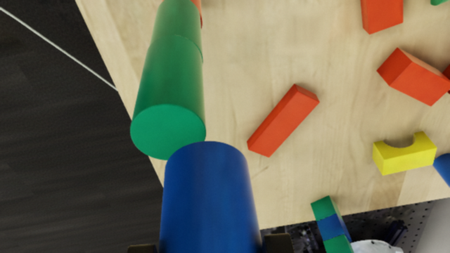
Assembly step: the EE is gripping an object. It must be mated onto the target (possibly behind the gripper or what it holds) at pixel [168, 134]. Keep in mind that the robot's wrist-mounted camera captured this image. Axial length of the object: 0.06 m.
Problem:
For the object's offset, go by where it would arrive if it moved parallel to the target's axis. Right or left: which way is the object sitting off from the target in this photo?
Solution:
right
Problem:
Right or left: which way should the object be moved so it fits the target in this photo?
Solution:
left
